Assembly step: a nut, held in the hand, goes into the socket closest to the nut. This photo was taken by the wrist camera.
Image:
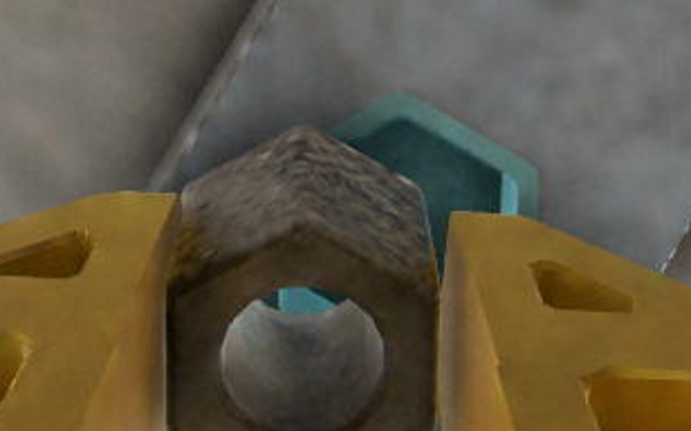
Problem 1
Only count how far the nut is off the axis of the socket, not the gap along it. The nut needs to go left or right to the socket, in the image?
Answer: Right

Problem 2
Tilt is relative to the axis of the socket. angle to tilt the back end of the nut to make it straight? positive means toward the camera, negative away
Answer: +8°

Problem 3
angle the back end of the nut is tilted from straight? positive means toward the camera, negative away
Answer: -8°

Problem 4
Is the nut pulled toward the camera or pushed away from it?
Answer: pulled

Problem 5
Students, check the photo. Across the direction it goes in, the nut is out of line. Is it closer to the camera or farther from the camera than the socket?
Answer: Closer

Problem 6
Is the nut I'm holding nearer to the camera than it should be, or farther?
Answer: It's nearer than it should be.
